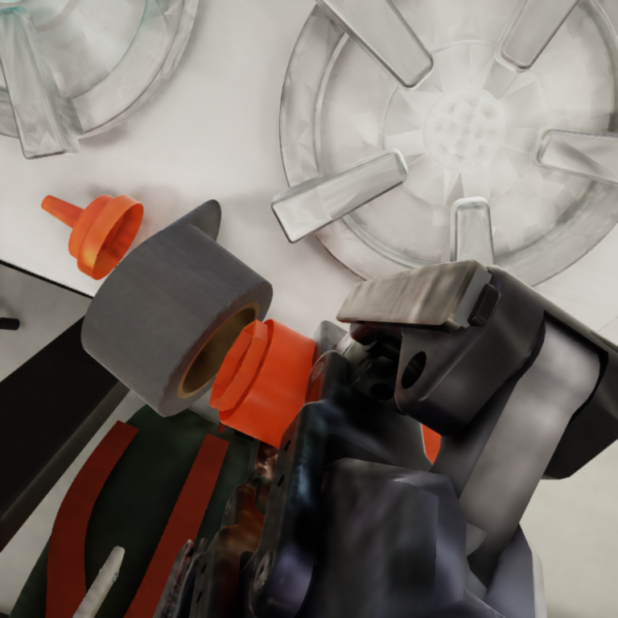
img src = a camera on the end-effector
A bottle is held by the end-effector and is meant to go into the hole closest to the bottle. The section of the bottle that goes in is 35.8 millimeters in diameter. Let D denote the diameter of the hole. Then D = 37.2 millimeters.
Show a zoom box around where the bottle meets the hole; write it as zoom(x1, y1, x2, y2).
zoom(110, 180, 350, 420)
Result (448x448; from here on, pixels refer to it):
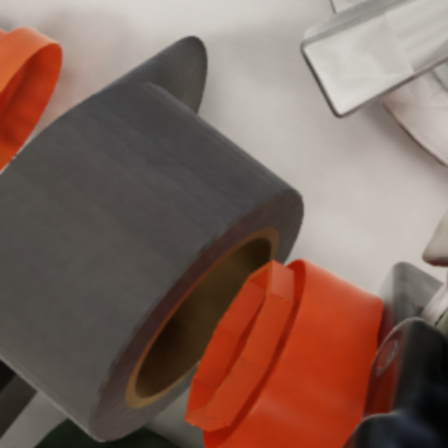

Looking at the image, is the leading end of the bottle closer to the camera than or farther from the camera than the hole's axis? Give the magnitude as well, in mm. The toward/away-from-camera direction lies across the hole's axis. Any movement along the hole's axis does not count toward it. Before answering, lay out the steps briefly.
Leading end at (228, 339), hole at (206, 318)
Gap along the axis ≈ 10.4 mm
Pushed straight in, it lands at (181, 301)
Its miss has a component of 30.0 px closer to the camera
Scale that way ≈ 1.54 px/mm
Offset = 30.0 / 1.54 = 19.5 mm
Answer: Closer, 19.5 mm

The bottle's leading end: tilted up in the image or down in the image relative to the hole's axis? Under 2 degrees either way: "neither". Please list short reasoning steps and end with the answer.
Leading end at (228, 339)
20 mm back along its center line: (331, 391)
If it were straight, that would be at (323, 416)
The difference has a component of 24.8 px up in the image
At about 6.14 px/mm, that's 24.8 / 6.14 = 4.0 mm
Its rear end leans asin(4.0 / 20) = 12° that way, so its leading end points down in the image
Answer: Down

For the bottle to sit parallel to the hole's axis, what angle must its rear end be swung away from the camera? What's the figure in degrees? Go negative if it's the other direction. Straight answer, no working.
-25
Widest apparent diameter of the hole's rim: 204 px
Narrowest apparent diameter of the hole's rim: 51 px
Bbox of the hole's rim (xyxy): [134, 237, 271, 398]
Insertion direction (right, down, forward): [-0.78, -0.60, 0.17]
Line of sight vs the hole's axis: 75 degrees
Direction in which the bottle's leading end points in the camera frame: [-0.84, -0.47, -0.28]
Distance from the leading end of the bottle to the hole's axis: 19.5 mm
